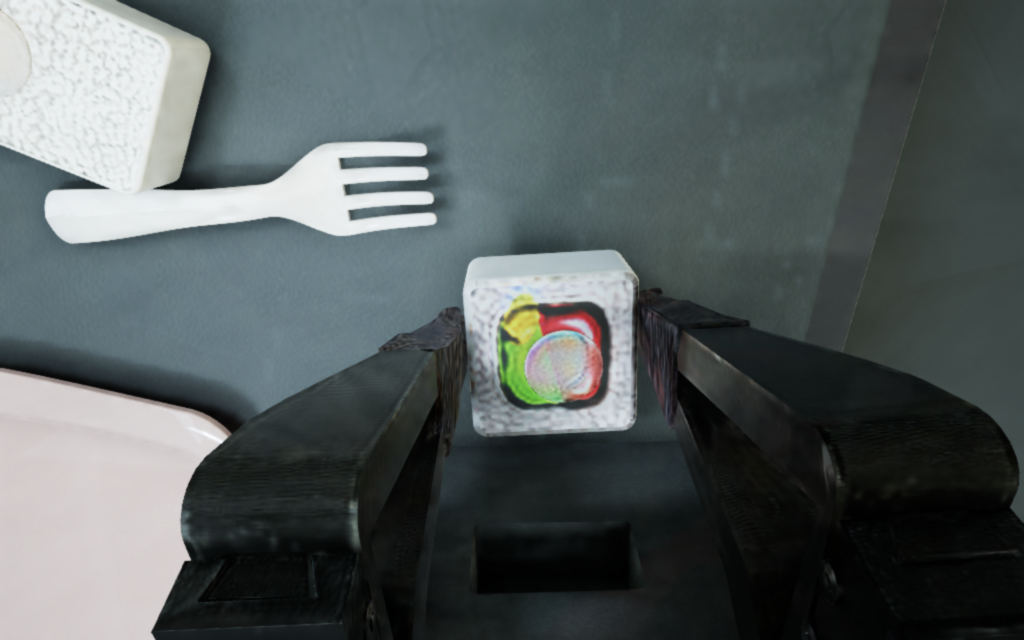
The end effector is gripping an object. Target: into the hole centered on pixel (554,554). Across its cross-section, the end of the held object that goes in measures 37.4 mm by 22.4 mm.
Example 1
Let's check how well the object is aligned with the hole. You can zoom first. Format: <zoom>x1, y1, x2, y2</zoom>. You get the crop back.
<zoom>250, 50, 840, 640</zoom>
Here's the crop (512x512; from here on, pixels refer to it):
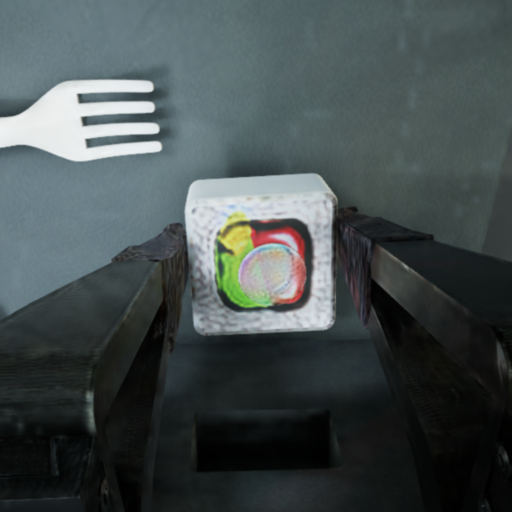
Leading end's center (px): (262, 317)
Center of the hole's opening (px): (264, 438)
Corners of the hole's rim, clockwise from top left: (194, 411), (329, 408), (344, 468), (189, 472)
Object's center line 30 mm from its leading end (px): (259, 214)
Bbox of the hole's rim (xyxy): [189, 408, 344, 472]
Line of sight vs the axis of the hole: 50°
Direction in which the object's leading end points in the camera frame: [0.04, 0.95, 0.31]
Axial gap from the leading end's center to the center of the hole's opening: 26.3 mm
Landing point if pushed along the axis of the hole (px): (263, 395)
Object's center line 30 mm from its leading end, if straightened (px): (261, 216)
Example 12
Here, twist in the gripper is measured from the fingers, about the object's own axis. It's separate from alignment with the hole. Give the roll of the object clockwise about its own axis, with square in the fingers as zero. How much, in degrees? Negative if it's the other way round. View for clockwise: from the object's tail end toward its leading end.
-1
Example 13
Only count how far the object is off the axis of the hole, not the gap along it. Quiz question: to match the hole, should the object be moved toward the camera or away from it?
Toward it
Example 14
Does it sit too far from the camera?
Yes.
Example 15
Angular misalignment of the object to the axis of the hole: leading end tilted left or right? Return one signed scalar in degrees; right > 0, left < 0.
1
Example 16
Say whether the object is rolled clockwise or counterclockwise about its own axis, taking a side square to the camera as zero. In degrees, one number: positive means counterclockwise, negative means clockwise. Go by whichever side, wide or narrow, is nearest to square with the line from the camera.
3
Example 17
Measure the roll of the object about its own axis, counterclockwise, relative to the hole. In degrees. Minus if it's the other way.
1
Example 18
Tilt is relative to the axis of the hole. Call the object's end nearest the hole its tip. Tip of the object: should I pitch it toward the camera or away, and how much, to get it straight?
Away, 3°
